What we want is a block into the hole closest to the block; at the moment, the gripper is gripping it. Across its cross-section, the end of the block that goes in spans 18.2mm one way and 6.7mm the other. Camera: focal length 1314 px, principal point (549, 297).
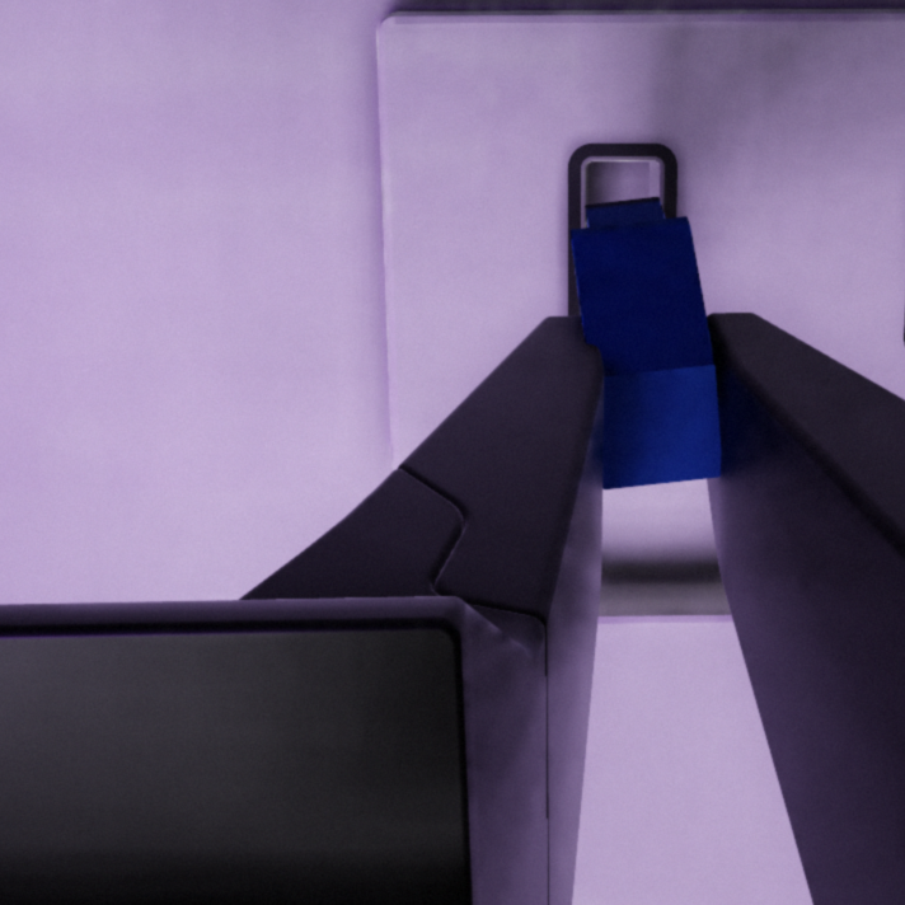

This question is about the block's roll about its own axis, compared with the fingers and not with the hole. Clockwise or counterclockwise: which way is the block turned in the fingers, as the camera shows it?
counterclockwise
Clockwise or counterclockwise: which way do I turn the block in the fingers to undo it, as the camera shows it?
clockwise
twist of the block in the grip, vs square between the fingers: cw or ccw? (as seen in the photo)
ccw
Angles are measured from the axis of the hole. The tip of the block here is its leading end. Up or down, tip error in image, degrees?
Up 10°
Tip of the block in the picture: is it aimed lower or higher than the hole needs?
higher
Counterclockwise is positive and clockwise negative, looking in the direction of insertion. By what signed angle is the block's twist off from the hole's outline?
+7°
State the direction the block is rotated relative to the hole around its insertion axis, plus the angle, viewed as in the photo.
counterclockwise, 7°
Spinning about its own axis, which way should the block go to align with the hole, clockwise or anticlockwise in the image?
It should go clockwise.
